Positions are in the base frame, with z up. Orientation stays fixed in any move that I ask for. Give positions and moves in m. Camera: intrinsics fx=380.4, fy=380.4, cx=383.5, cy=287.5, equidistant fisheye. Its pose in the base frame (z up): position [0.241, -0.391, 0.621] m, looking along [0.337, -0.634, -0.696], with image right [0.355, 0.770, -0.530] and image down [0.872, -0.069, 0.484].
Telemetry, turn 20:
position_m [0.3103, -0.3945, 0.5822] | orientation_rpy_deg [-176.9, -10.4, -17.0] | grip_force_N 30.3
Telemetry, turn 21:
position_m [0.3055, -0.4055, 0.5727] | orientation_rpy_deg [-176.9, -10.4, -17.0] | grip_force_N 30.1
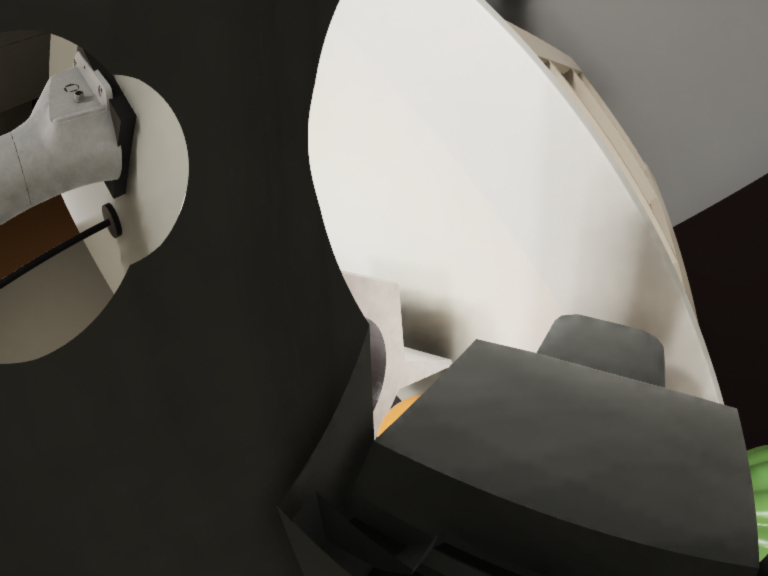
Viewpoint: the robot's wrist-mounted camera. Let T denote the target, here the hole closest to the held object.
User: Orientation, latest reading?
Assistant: [-176.9, -10.4, -17.0]

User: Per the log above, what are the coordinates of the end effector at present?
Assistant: [0.3055, -0.4055, 0.5727]

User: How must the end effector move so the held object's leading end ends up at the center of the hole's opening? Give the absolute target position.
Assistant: [0.2919, -0.4066, 0.5762]

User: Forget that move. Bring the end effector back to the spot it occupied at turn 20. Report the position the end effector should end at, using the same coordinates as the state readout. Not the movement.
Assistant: [0.3103, -0.3945, 0.5822]
